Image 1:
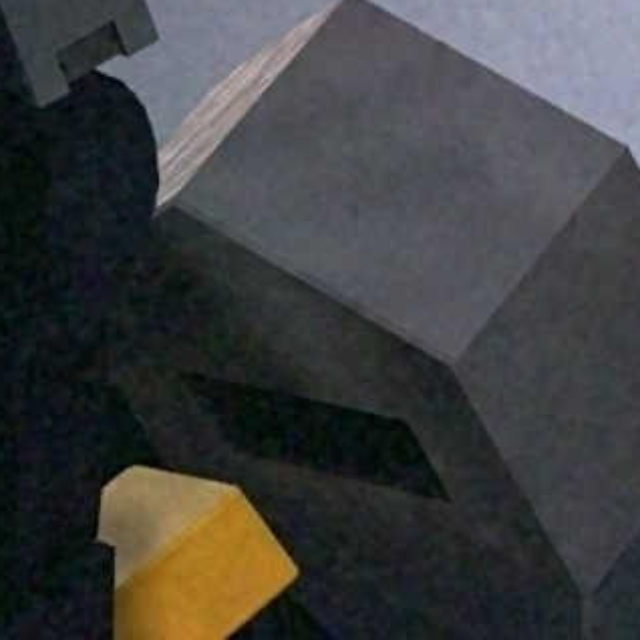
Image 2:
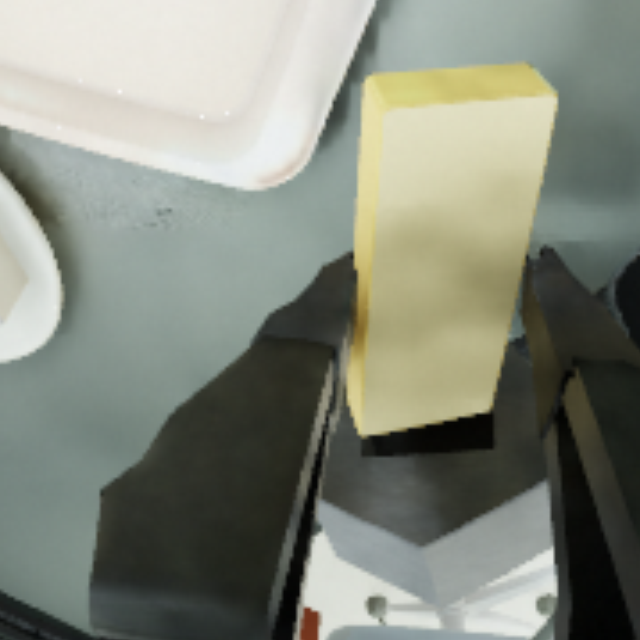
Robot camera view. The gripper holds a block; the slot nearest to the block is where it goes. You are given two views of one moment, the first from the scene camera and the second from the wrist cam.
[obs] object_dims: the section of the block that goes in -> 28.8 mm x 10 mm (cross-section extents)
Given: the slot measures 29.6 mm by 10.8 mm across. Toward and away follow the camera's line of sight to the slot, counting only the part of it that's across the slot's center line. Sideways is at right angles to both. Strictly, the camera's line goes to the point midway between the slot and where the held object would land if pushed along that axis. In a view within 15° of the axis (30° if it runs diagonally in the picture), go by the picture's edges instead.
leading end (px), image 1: (216, 516)
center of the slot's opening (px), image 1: (313, 435)
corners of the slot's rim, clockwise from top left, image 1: (176, 369), (405, 420), (454, 503), (226, 449)
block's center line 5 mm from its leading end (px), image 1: (175, 551)
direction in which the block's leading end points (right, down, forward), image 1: [0.73, -0.61, 0.31]
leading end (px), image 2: (419, 407)
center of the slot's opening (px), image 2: (427, 435)
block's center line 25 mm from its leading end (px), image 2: (430, 325)
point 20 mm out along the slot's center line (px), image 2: (412, 375)
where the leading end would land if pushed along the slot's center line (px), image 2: (428, 444)
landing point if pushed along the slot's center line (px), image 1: (299, 415)

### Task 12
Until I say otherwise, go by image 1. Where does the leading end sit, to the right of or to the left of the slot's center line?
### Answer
left

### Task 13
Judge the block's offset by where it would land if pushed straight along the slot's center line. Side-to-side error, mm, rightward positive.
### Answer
-2.2 mm

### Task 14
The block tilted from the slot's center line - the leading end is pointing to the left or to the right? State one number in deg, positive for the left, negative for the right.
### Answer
-10

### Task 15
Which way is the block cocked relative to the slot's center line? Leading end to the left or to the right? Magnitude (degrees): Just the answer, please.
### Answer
10° right

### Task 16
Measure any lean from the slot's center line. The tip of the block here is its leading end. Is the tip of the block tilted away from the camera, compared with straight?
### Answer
No

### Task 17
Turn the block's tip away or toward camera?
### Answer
away

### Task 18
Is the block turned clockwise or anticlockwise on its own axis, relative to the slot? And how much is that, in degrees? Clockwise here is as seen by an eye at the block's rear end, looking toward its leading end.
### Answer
20° anticlockwise

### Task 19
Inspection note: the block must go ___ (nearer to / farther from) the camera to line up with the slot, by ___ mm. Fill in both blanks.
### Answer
Farther from, 1.4 mm

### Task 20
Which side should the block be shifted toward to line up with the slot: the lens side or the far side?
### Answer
the far side
